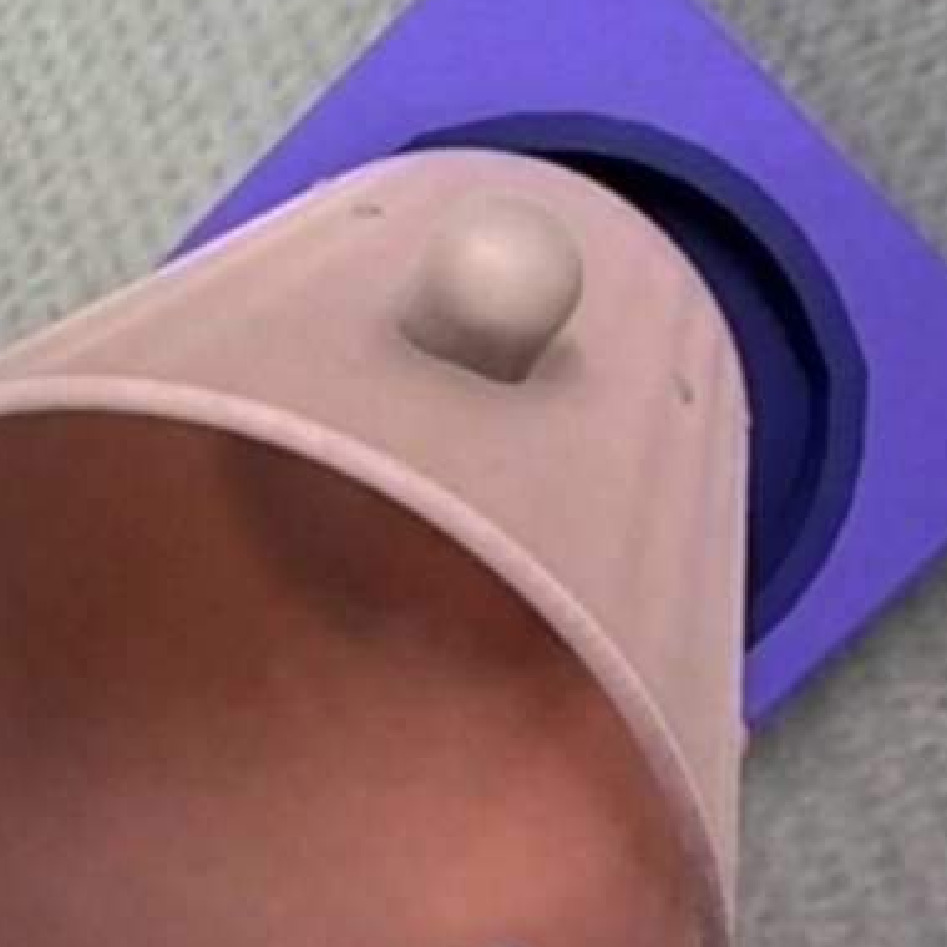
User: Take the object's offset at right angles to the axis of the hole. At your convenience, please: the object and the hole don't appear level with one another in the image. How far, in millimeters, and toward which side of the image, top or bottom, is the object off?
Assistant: Toward the top, 3.8 mm
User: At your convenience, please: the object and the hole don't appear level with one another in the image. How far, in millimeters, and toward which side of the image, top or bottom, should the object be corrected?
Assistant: Toward the bottom, 3.8 mm
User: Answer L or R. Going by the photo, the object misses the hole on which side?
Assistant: L
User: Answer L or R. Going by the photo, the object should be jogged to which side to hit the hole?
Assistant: R
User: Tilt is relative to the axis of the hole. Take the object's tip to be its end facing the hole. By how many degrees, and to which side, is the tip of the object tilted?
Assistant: 10.8° to the right
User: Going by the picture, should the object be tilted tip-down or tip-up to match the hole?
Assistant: tip-down
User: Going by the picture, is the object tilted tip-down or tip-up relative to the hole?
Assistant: tip-up
